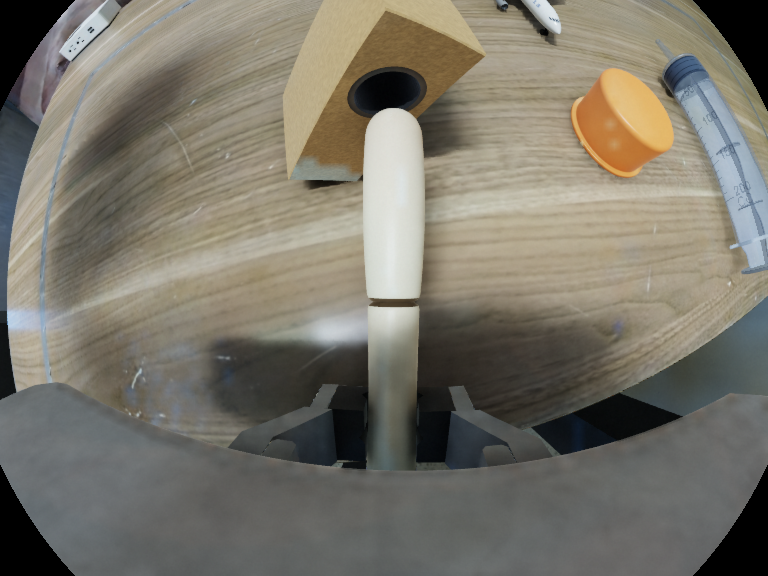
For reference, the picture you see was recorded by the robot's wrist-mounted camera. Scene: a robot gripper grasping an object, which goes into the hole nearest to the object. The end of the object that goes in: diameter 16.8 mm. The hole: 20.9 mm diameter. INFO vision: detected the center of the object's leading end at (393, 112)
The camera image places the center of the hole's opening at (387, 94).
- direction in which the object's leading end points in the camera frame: [0.01, -1.00, -0.01]
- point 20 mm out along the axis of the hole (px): (401, 145)
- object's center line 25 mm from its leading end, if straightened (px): (412, 184)
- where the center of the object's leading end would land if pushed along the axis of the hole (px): (388, 95)
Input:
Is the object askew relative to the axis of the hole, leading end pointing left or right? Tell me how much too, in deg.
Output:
right, 12.2°
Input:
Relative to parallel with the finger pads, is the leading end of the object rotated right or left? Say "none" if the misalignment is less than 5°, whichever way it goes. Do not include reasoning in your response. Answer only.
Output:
none
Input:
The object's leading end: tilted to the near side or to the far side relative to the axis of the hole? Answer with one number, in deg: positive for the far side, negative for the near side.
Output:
-3.1
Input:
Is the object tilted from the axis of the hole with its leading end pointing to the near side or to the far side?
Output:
near side
